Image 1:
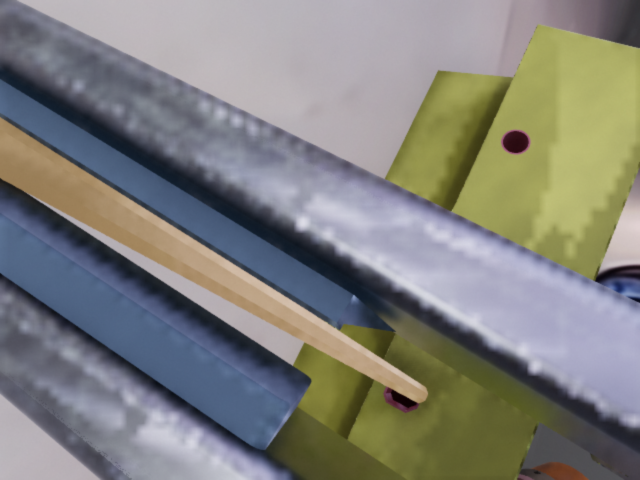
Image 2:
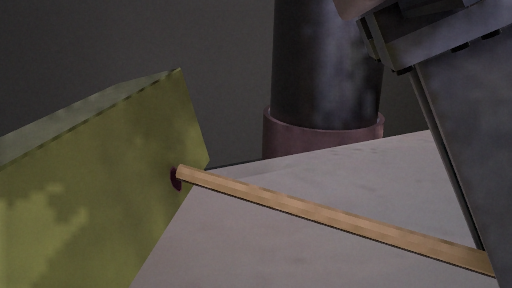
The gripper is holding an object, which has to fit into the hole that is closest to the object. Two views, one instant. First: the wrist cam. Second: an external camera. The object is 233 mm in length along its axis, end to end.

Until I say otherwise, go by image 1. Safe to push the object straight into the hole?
Not yet. Tilt the object's tail end 24° right and 15° down in the image, pivoting on its leading end. Shift the object 4 mm left. Then push it straight in.
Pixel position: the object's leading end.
(417, 393)
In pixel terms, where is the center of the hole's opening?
(403, 394)
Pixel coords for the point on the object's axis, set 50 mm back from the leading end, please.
(295, 321)
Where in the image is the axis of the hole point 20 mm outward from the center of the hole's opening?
(398, 394)
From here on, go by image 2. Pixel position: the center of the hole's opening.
(175, 180)
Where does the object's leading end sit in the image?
(177, 172)
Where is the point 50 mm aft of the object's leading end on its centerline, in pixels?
(330, 218)
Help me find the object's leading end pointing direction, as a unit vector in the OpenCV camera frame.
[-0.96, -0.28, 0.09]
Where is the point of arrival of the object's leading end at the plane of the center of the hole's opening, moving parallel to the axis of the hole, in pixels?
(170, 173)
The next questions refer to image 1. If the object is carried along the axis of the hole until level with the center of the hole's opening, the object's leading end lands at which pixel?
(418, 393)
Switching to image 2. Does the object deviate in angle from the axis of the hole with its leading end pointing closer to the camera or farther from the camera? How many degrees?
Closer, 8°
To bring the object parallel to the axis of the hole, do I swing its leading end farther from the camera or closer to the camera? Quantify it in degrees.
Farther, 8°
